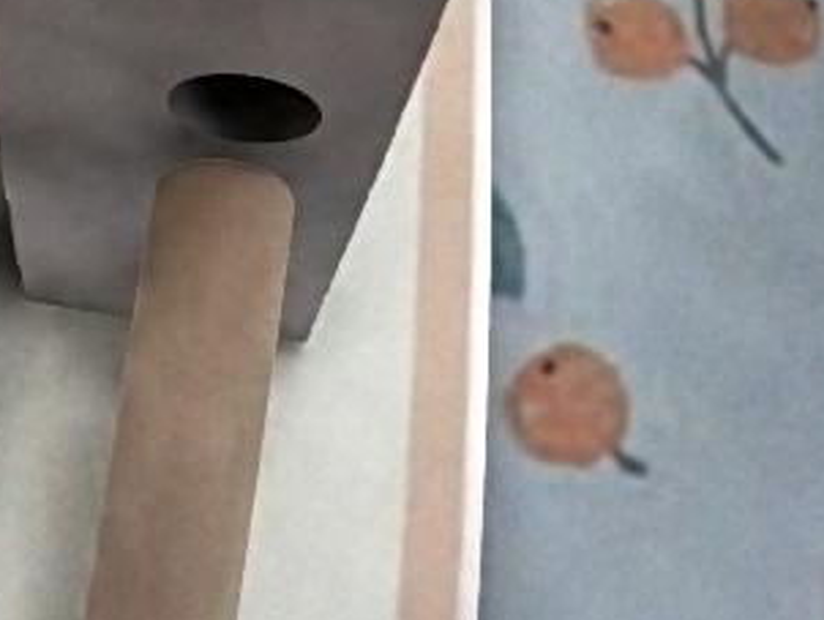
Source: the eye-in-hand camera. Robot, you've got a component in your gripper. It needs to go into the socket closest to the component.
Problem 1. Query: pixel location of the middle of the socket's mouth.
(244, 110)
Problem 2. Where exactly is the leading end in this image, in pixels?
(228, 165)
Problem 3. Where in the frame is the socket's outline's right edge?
(321, 120)
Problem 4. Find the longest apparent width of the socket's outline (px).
155 px
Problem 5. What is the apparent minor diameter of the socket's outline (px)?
67 px
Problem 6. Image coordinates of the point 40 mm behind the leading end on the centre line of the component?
(178, 499)
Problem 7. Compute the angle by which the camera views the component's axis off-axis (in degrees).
73°
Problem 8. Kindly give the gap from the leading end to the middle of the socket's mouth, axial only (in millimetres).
3 mm
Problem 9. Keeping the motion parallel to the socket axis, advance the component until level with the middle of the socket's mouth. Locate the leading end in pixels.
(231, 145)
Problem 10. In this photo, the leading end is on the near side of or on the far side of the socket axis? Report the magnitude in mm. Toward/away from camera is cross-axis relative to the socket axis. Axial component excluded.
far side, 10 mm
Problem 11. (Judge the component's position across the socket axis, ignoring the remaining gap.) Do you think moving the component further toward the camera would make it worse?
No
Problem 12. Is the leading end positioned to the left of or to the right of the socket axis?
left
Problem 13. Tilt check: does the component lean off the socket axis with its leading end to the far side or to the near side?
near side
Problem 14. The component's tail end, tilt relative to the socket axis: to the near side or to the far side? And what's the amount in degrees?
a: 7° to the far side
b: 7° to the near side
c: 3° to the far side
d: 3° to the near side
a
